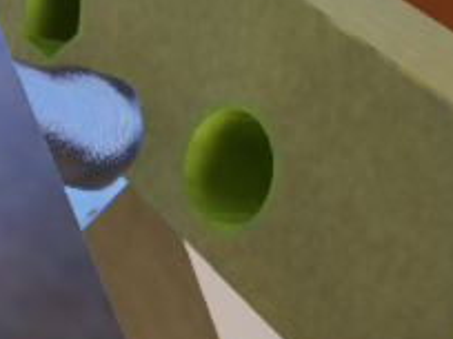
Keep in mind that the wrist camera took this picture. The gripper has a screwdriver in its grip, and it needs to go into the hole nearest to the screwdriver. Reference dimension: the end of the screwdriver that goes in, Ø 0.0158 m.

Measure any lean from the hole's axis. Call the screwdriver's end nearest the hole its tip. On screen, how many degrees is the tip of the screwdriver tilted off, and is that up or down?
7.9°, down
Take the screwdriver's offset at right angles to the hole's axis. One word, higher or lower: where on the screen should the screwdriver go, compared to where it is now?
lower
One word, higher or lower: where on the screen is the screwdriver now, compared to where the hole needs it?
higher
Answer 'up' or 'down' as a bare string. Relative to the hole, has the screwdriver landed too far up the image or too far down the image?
up
